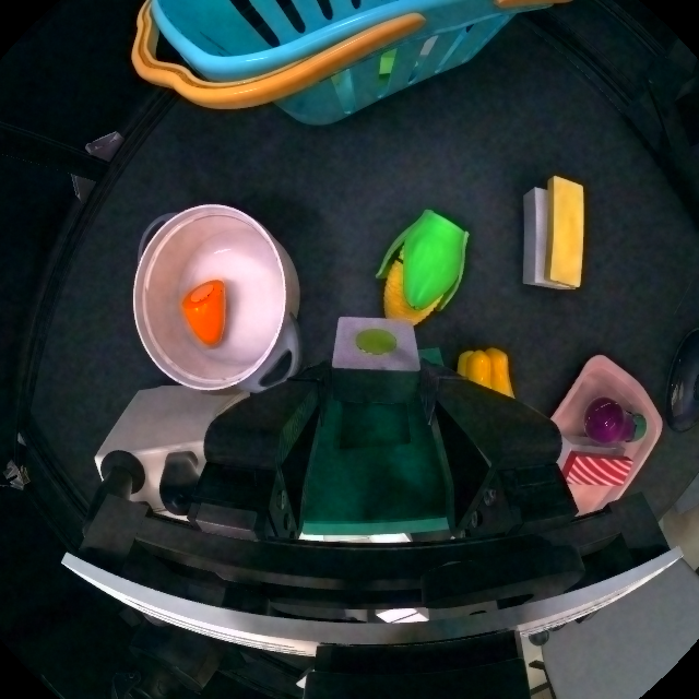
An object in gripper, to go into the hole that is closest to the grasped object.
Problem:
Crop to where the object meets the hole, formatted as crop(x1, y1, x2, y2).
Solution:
crop(280, 310, 480, 510)
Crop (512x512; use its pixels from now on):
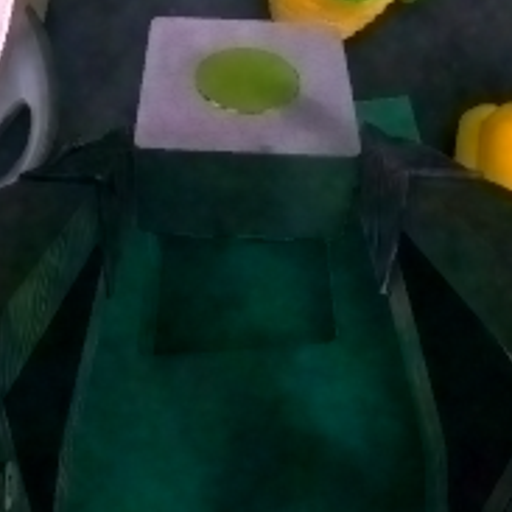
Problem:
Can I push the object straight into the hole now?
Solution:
Not yet. Tilt the object's back end 10.4° left and 3.9° away from the camera, pivoting on its leading end. Move the object 4.6 mm left and 10.2 mm towards the camera. Then guide it straight in.
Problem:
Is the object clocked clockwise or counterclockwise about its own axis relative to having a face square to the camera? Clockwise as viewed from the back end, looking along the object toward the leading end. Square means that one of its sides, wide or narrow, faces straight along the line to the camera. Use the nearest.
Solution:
counterclockwise
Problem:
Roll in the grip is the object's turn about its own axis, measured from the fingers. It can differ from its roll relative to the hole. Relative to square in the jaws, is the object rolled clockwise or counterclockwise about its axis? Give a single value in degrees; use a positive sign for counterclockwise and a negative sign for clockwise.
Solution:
-0.9
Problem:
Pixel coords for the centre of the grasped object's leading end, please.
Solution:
(240, 165)
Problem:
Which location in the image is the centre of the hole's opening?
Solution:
(236, 272)
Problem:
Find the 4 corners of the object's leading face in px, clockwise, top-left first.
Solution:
(152, 99), (326, 106), (343, 242), (136, 234)
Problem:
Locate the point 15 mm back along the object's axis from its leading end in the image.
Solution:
(245, 106)
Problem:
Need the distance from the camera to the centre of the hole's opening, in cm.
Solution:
16.0 cm
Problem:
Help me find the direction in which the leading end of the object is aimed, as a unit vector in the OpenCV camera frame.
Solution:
[-0.01, 0.77, 0.64]
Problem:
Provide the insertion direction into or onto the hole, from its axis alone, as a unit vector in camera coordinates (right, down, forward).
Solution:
[0.18, 0.79, 0.59]
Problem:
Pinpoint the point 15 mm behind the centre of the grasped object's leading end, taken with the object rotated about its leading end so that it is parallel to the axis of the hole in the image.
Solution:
(229, 104)
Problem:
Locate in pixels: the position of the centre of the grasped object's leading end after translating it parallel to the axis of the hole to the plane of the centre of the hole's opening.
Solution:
(251, 231)
